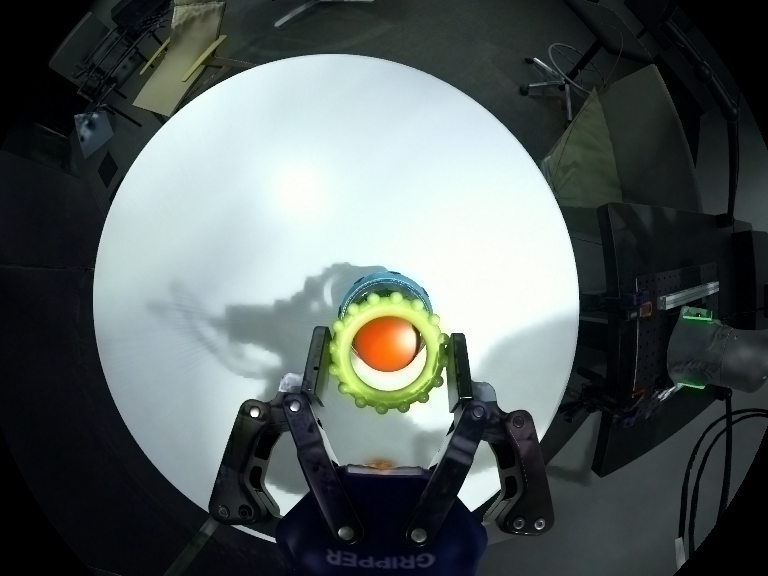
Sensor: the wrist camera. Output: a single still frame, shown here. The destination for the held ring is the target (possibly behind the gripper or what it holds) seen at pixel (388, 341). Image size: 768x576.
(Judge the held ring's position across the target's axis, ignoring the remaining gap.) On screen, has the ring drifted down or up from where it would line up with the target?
Down

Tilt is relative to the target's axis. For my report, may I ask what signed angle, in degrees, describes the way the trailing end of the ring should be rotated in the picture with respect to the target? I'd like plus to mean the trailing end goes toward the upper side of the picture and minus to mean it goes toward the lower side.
-5°

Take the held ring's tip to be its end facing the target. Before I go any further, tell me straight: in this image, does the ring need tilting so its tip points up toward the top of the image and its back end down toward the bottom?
Yes
